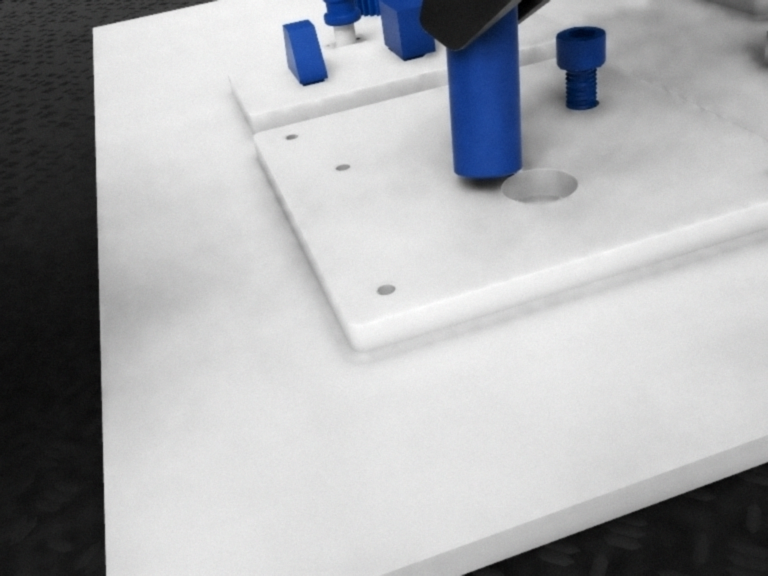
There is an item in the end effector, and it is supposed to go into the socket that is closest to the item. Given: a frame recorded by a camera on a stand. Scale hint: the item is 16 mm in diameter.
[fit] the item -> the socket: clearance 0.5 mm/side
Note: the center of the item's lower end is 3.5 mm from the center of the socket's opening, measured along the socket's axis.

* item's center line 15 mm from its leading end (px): [484, 105]
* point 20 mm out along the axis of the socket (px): [535, 102]
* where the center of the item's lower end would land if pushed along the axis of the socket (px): [489, 183]
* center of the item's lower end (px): [488, 170]
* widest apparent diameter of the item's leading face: 69 px
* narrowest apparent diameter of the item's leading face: 16 px
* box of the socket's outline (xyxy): [501, 168, 577, 202]

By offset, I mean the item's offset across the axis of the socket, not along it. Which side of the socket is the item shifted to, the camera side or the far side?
The far side, 2.6 mm.

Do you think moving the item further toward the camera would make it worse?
No
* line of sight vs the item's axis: 77°
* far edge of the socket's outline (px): [537, 168]
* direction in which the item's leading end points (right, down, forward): [0.09, 0.93, 0.35]
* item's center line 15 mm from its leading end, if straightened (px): [483, 109]
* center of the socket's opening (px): [539, 185]

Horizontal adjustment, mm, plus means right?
11.5 mm

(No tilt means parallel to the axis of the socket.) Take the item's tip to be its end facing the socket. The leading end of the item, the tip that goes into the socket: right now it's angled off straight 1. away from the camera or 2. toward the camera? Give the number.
2

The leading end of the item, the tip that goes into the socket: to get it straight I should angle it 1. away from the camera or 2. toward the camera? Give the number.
1
